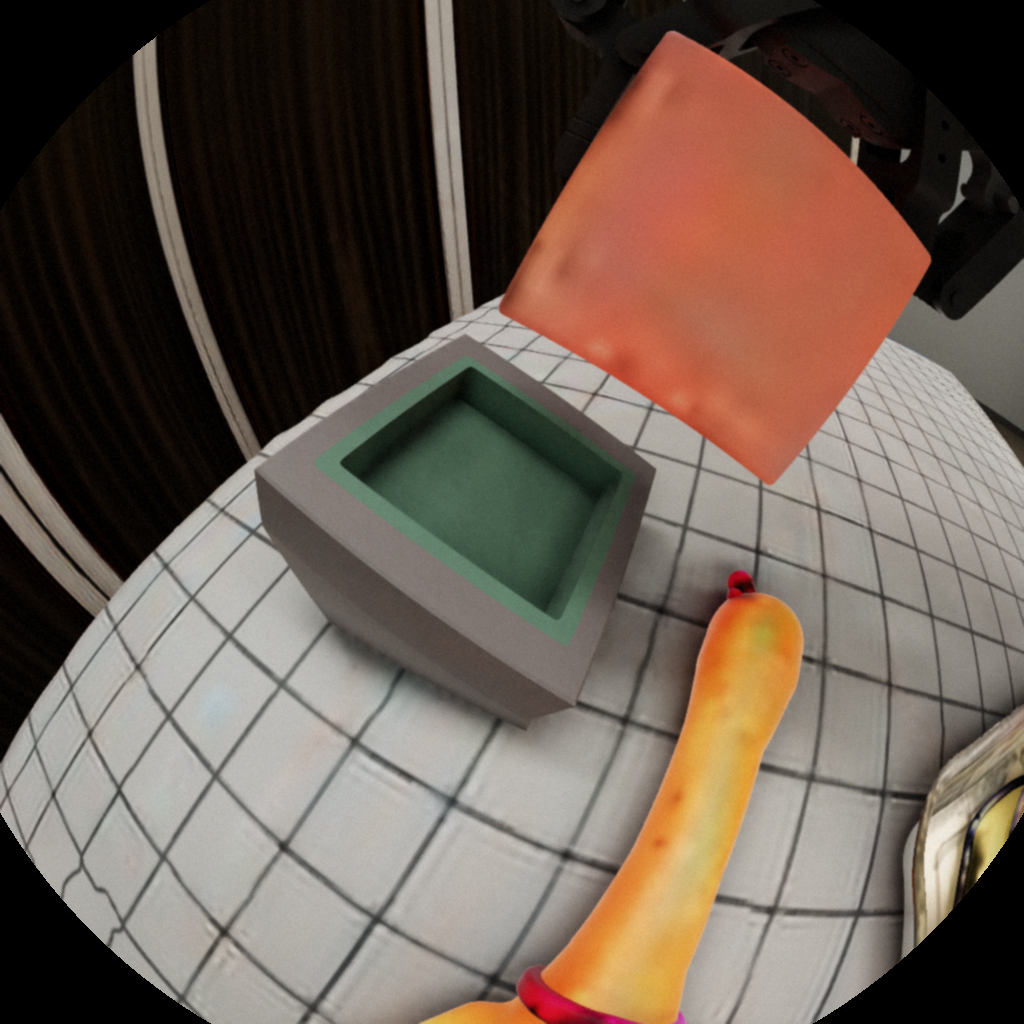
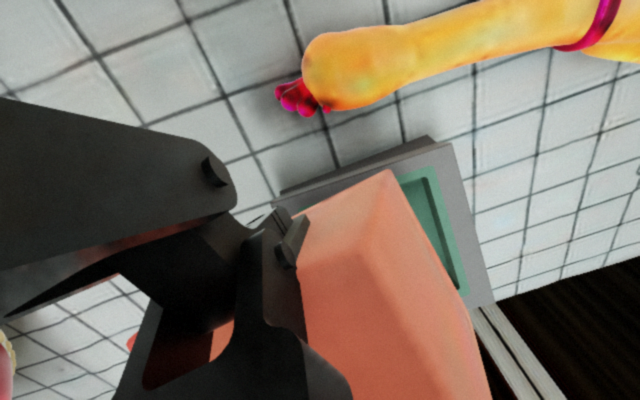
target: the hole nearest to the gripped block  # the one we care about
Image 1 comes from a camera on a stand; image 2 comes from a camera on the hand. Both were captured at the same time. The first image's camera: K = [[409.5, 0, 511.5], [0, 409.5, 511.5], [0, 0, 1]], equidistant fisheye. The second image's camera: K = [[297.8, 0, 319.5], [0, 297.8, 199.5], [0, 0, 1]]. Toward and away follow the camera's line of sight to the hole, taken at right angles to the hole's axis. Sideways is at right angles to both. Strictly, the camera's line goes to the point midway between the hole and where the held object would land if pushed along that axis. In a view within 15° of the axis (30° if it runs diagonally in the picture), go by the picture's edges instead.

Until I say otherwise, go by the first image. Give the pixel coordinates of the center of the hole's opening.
(505, 467)

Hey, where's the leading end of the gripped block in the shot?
(634, 364)

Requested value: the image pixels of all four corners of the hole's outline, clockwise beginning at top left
(337, 462), (470, 365), (623, 473), (558, 623)

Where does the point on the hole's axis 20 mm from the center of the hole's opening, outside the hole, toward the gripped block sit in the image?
(534, 422)

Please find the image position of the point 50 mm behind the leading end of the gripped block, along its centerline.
(732, 215)

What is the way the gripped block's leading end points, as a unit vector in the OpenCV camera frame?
[-0.45, 0.70, 0.56]

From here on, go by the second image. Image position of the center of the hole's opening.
(384, 251)

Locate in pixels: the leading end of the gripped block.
(355, 271)

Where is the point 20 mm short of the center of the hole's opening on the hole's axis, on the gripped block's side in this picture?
(389, 265)

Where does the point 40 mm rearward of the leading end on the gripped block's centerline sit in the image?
(333, 337)

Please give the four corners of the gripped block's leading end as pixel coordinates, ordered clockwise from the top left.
(255, 234), (390, 165), (470, 314), (328, 352)

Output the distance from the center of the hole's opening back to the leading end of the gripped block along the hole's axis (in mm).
44.3 mm

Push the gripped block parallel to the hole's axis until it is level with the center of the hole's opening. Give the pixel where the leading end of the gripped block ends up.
(352, 239)

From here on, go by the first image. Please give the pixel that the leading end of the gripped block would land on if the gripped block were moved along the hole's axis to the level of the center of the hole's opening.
(556, 465)

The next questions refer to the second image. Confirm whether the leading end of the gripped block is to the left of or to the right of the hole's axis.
Left

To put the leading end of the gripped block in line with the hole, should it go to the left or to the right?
Right

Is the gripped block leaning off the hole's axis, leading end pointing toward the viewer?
Yes

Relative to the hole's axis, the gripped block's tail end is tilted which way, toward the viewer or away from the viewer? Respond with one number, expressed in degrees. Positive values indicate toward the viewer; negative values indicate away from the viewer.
-4

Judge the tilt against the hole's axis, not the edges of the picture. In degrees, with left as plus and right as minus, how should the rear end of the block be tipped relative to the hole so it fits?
-13°

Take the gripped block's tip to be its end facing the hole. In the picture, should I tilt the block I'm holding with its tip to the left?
Yes

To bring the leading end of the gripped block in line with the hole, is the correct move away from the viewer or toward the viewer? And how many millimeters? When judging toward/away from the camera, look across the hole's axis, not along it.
Away, 11.1 mm

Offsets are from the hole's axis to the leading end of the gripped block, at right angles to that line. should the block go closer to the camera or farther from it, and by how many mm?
farther from the camera, 11.1 mm

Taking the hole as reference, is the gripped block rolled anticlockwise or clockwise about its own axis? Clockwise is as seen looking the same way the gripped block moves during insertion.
Anticlockwise

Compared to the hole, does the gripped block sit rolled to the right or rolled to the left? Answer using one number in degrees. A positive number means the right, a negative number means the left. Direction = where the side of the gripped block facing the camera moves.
-11

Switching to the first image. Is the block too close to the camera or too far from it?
Too far

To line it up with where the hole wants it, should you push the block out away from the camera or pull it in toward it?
Pull in
